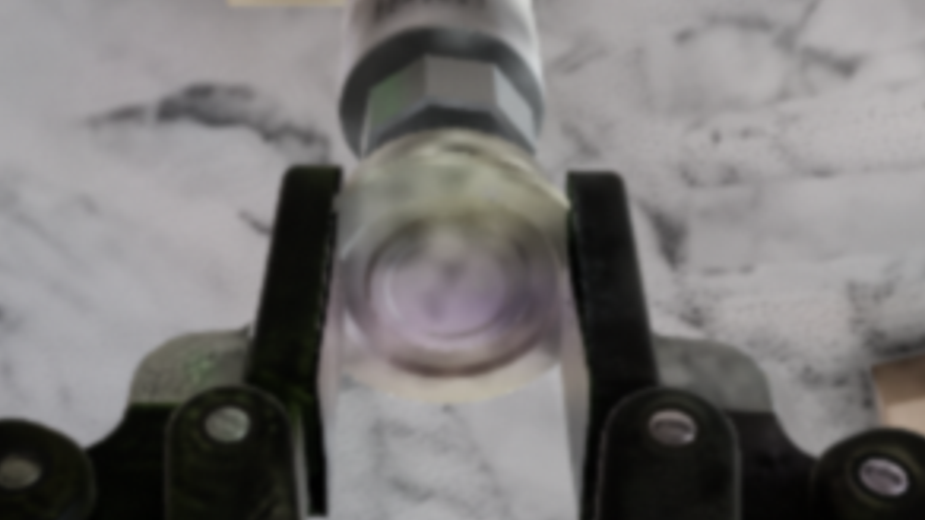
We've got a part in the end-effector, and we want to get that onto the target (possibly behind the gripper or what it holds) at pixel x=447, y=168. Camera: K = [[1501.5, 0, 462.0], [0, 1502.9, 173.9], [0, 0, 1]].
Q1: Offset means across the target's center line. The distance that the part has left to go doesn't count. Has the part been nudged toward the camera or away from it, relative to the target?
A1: Toward it

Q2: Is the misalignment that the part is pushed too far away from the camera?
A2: No

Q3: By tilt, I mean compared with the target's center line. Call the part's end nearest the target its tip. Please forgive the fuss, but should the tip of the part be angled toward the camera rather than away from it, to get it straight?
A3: Yes

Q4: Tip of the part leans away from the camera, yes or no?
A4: Yes
